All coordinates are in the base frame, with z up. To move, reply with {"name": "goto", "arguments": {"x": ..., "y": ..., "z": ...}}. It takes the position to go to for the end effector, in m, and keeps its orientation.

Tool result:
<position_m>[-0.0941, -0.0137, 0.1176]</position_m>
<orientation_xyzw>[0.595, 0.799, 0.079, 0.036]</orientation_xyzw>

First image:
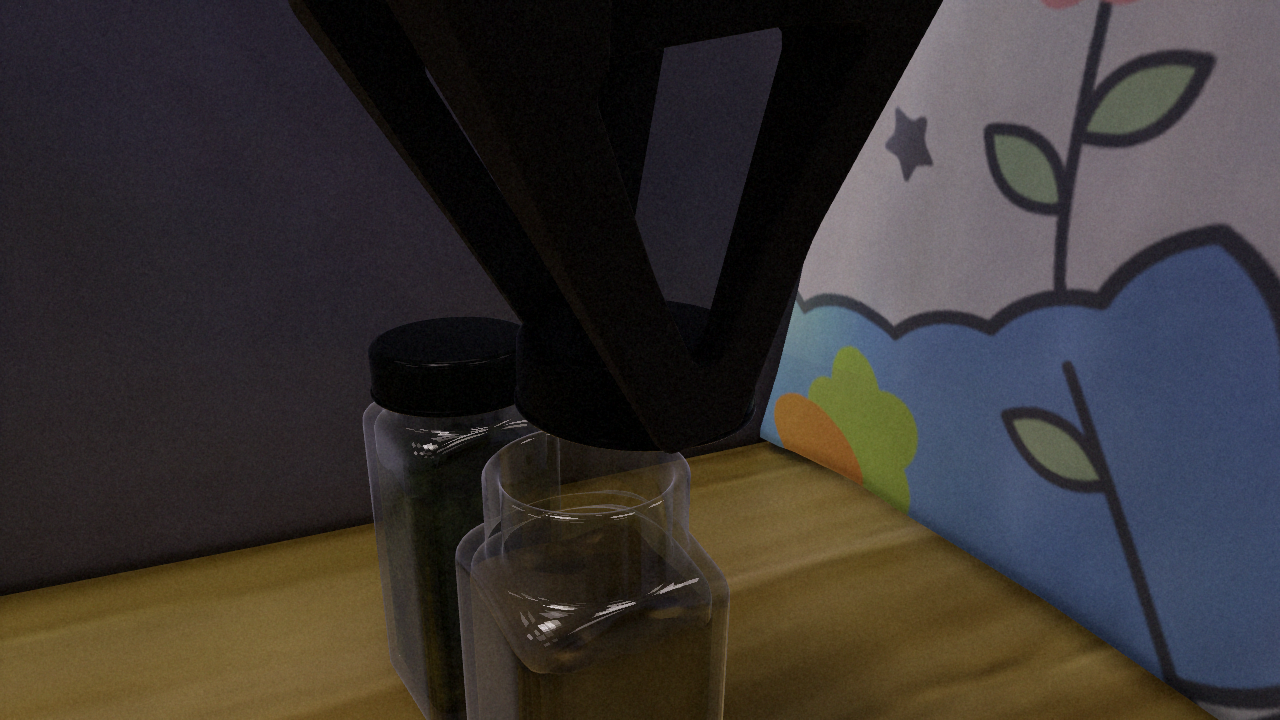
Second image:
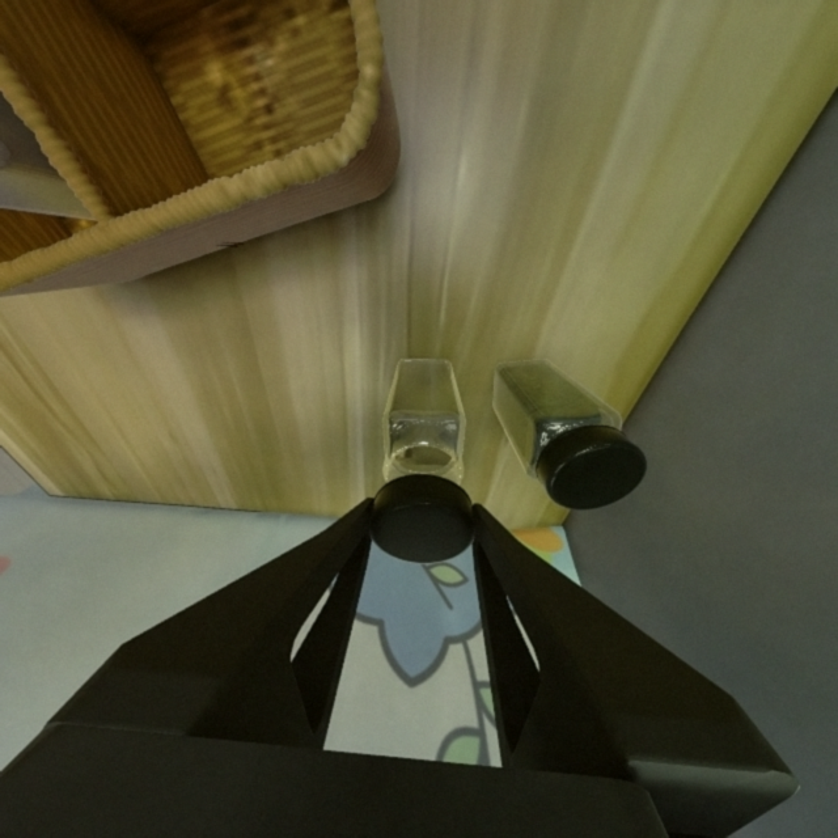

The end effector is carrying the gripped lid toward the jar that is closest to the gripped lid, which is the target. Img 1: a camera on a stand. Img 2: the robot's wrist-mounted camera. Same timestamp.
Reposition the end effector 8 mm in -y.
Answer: {"name": "goto", "arguments": {"x": -0.0941, "y": -0.0217, "z": 0.1176}}

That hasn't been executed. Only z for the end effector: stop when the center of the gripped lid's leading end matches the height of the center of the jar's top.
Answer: {"name": "goto", "arguments": {"x": -0.0941, "y": -0.0137, "z": 0.1064}}
